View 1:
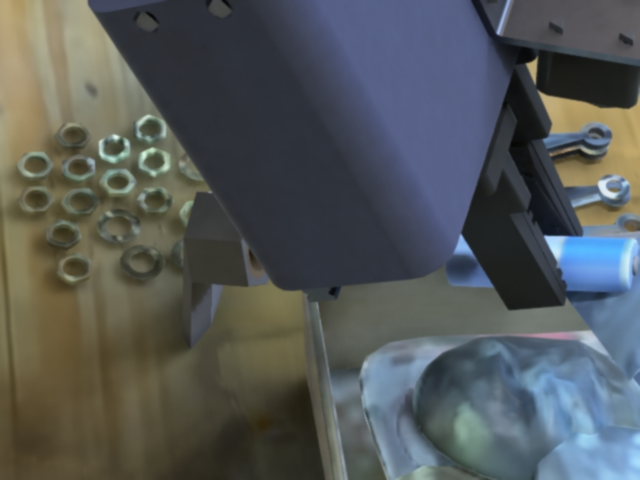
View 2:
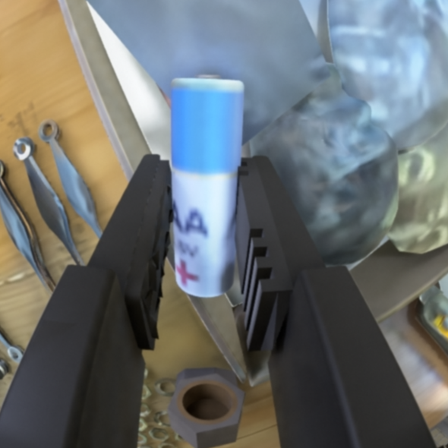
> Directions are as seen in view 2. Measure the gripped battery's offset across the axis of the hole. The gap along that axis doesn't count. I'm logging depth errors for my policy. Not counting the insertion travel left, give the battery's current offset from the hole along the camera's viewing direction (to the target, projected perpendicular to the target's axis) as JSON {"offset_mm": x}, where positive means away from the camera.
{"offset_mm": 2.3}
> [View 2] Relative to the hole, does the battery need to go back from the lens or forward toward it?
Forward toward the lens, 2.3 mm.
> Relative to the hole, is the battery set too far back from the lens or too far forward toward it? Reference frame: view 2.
Too far back from the lens, 2.3 mm.
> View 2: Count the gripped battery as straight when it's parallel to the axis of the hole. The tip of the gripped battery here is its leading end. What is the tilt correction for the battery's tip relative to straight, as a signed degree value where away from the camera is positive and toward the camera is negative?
-3°
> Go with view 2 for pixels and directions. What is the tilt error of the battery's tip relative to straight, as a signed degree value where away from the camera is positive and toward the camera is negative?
+3°
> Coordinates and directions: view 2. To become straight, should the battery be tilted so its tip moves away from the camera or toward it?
It should be tilted so its tip moves toward the camera.
